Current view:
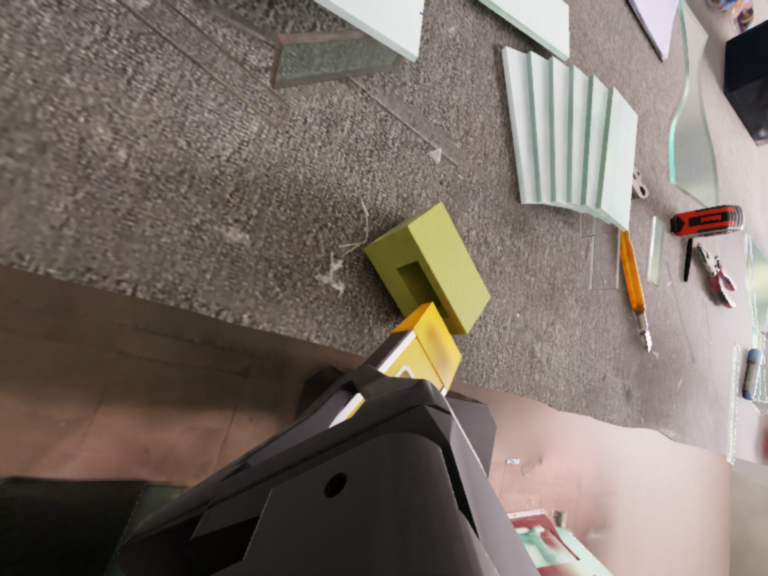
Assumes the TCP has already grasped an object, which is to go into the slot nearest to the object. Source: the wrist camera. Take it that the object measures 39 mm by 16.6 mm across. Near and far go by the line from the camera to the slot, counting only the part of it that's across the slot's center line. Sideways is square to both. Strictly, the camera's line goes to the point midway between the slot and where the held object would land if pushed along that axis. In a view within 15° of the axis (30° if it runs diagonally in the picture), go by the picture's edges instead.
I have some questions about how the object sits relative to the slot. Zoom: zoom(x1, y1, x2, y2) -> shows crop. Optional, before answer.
zoom(350, 230, 530, 410)
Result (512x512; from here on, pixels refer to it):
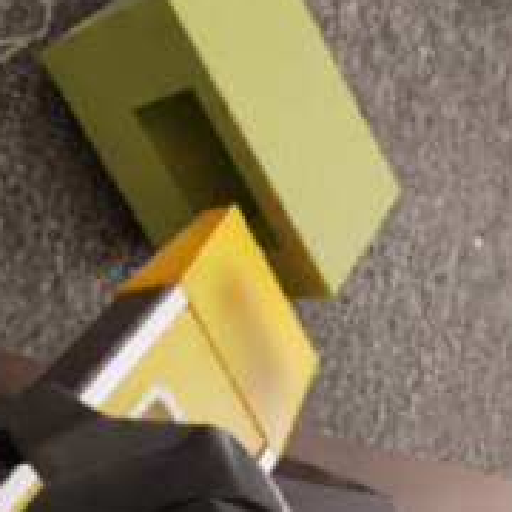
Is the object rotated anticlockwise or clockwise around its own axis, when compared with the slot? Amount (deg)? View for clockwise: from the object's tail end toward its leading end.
0°
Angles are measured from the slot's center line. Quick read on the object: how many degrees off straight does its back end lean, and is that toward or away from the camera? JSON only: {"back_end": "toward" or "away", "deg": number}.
{"back_end": "toward", "deg": 4}
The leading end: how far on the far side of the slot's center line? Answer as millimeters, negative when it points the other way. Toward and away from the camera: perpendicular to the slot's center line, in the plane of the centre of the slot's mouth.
5
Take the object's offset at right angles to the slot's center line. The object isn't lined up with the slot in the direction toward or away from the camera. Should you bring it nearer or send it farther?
Nearer
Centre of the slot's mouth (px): (206, 178)
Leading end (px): (262, 285)
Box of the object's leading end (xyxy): [205, 202, 319, 362]
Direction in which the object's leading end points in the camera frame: [0.56, -0.45, 0.69]
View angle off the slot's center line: 45°
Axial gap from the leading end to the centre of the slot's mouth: 9 mm
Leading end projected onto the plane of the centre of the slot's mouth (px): (281, 259)
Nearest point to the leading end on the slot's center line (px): (185, 200)
